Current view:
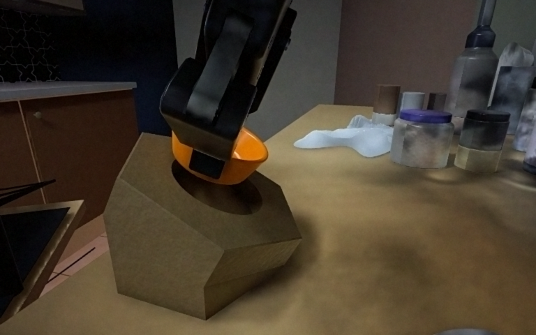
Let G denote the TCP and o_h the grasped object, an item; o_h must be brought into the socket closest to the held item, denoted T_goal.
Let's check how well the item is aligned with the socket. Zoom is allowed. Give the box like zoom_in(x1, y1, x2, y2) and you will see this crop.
zoom_in(130, 110, 310, 290)
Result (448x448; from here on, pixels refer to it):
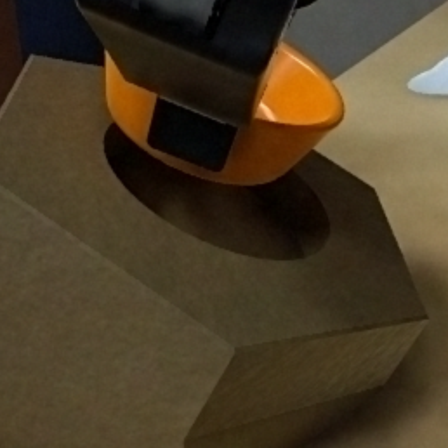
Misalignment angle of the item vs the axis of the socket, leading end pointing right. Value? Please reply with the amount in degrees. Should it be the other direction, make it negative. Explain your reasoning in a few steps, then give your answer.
Leading end at [200, 131]
10 mm back along its center line: [211, 105]
If it were straight, that would be at [213, 105]
The difference has a component of 1.2 px left
At about 3.22 px/mm, that's 1.2 / 3.22 = 0.4 mm
Its rear end leans asin(0.4 / 10) = 2° that way, so its leading end points right
Answer: +2
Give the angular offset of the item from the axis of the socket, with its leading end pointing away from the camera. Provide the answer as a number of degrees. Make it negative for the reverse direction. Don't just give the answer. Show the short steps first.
If it were straight, the item would be seen about 66° from end-on
It's seen about 63° from end-on
Its rear end leans 66 - 63 = 3° towards the camera, so its leading end points away from the camera
Answer: +3
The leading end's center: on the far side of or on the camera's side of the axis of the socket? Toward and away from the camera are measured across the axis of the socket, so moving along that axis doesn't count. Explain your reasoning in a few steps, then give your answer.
Leading end at [200, 131], socket at [223, 179]
Gap along the axis ≈ 3.2 mm
Pushed straight in, it lands at [196, 139]
Its miss has a component of 24.5 px away from the camera
Scale that way ≈ 1.38 px/mm
Offset = 24.5 / 1.38 = 17.8 mm
Answer: Far side
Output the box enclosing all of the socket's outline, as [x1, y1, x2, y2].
[103, 111, 329, 260]
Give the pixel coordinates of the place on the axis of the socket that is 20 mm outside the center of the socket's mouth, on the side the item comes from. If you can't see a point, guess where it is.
[251, 125]
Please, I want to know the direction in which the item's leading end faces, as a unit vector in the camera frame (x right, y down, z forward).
[-0.44, 0.81, 0.38]
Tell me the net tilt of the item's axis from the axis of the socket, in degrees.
4°
